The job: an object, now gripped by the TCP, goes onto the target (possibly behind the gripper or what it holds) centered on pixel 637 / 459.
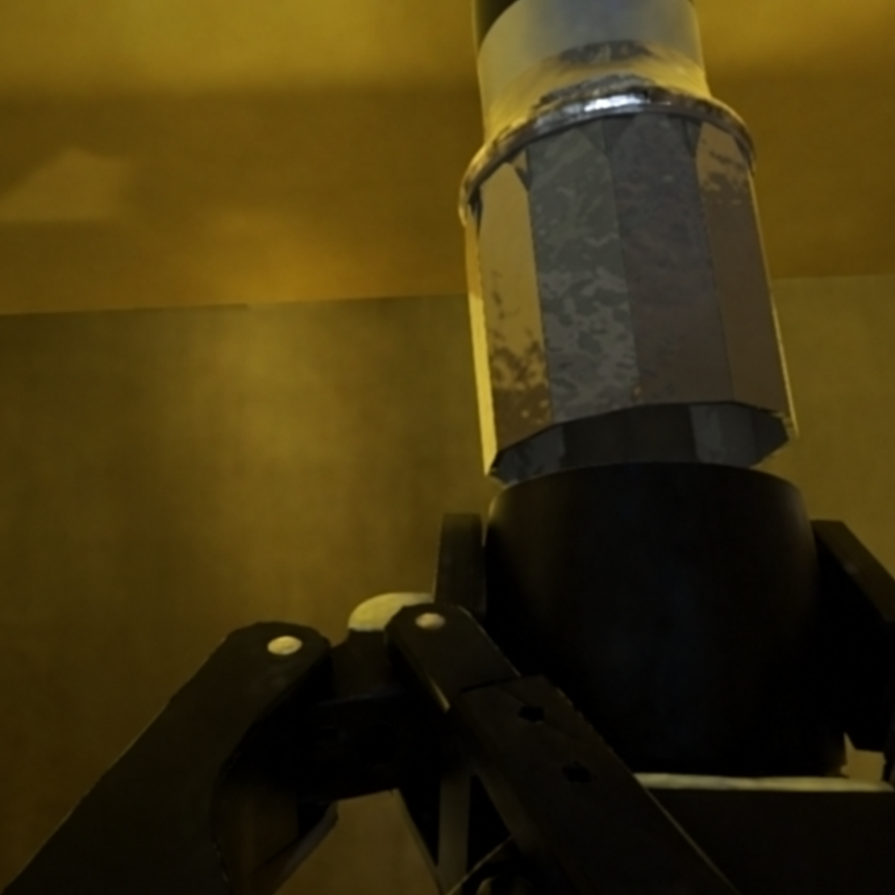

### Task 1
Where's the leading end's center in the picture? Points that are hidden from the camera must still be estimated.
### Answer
(641, 503)
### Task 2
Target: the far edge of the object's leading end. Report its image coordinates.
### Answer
(646, 536)
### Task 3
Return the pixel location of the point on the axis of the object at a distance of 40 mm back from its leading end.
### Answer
(648, 747)
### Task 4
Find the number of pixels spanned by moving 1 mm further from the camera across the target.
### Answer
1.8
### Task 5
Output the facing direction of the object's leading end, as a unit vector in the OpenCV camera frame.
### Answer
[0.02, -0.97, 0.23]
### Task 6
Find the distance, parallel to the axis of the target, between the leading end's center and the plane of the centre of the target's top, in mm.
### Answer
5.8 mm
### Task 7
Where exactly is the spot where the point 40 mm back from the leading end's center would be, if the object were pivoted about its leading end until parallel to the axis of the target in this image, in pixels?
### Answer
(674, 746)
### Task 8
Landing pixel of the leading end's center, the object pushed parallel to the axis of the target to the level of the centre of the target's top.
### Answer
(637, 470)
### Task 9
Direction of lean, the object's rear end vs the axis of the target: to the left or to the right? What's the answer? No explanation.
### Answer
Left
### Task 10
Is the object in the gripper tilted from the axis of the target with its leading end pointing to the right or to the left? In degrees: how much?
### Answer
Right, 6°
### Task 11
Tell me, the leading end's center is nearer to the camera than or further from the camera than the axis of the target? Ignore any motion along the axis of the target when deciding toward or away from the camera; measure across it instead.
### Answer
Further
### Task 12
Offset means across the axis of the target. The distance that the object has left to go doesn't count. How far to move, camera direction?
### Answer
6.2 mm toward the camera.
